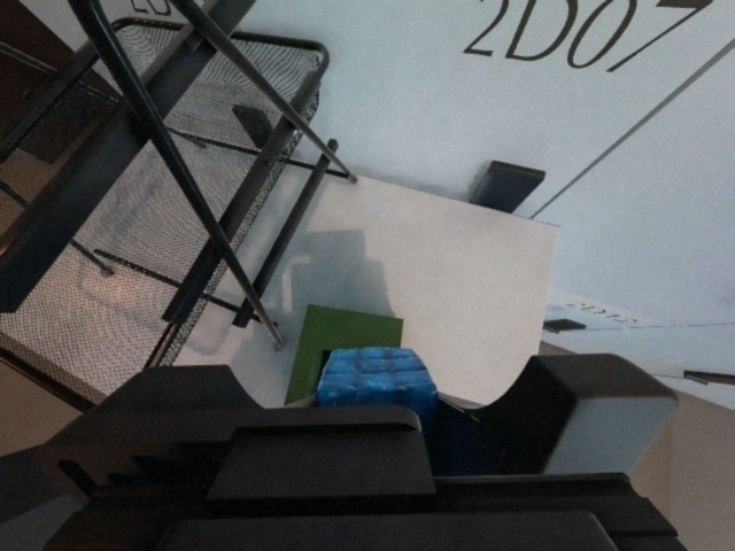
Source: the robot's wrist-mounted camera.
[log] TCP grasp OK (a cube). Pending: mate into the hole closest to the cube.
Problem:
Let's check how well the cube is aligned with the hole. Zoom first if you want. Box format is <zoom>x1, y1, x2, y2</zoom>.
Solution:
<zoom>280, 270, 530, 520</zoom>
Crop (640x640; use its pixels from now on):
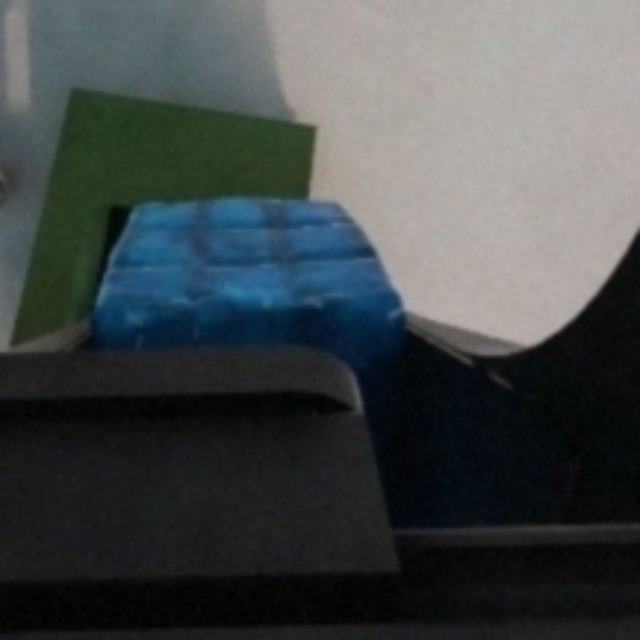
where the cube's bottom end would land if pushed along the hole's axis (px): [247, 278]
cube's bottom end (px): [240, 299]
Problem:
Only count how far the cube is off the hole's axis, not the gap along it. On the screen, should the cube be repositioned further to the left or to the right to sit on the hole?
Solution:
It should be repositioned further to the left.
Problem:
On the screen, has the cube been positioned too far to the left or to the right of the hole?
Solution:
It has been positioned too far to the right.
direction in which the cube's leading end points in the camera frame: [0.00, 0.03, 1.00]
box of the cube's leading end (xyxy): [134, 195, 349, 403]
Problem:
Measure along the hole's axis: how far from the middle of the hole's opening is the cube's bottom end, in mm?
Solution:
Hard to tell from this far: roughly 22 to 45 mm. A closer look would help.
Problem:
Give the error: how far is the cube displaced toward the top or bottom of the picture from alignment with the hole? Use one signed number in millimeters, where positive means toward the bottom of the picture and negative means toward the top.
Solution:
-10.2 mm
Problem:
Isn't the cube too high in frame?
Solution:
Yes
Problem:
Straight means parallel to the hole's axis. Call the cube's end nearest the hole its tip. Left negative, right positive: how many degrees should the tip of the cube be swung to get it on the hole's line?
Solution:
4.9°
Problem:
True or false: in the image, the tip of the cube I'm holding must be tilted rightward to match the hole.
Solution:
True
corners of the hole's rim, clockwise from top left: [89, 198], [266, 230], [239, 434], [47, 389]
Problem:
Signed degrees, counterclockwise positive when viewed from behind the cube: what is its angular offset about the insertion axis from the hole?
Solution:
+10.4
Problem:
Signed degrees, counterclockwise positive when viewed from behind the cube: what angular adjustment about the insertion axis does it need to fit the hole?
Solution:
-10.4
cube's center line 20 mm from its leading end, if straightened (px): [236, 314]
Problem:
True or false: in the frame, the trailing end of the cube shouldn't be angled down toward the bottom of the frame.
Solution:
True
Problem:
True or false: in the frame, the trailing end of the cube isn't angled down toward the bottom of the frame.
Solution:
False
